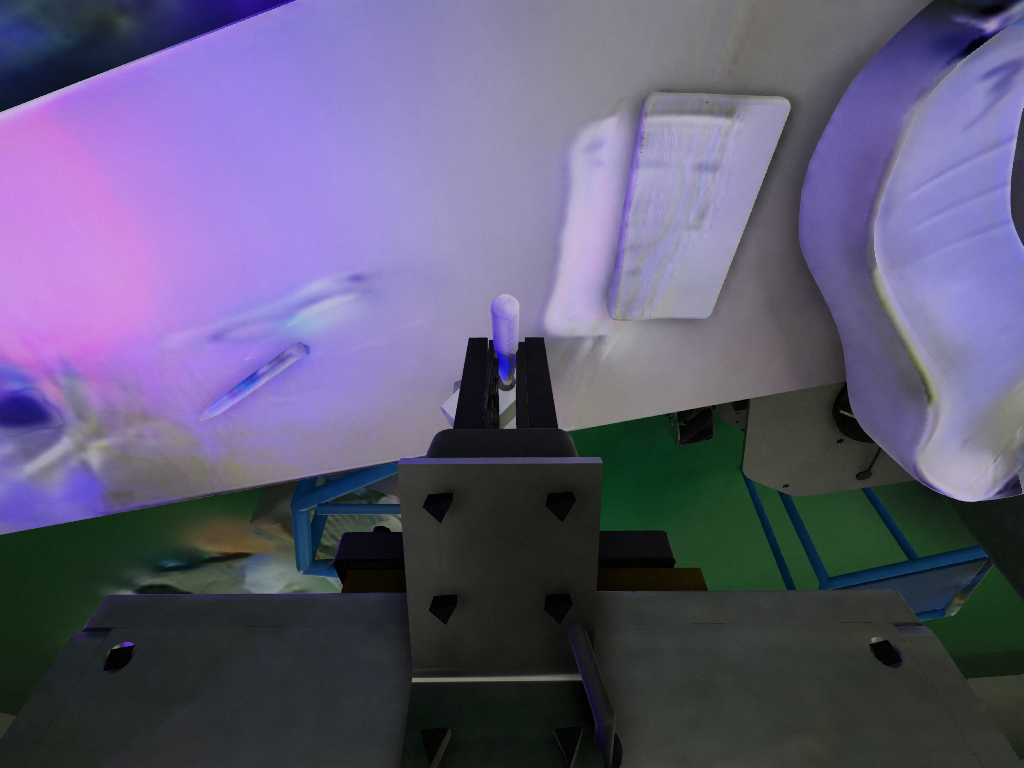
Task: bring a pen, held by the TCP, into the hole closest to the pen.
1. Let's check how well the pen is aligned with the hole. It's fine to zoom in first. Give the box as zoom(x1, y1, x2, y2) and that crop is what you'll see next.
zoom(450, 340, 550, 440)
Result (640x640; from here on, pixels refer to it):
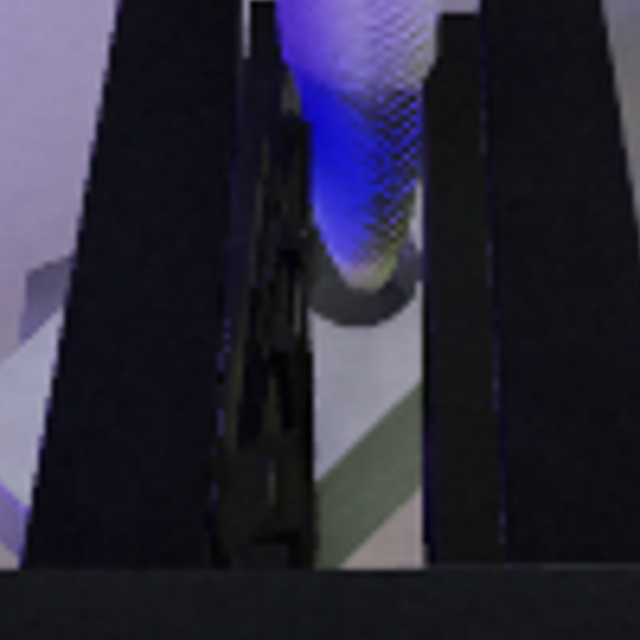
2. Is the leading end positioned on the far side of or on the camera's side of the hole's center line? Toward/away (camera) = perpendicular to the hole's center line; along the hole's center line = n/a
camera's side
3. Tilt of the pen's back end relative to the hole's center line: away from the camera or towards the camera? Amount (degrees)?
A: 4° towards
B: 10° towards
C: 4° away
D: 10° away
C
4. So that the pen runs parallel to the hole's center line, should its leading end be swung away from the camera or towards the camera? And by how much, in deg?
away, 4°
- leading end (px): [365, 269]
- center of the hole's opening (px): [357, 267]
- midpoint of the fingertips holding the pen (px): [362, 205]
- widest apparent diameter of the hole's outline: 128 px
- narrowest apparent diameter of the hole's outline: 121 px
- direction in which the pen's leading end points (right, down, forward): [0.00, 0.34, 0.94]
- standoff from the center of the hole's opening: 24.0 mm
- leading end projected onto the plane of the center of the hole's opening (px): [362, 365]
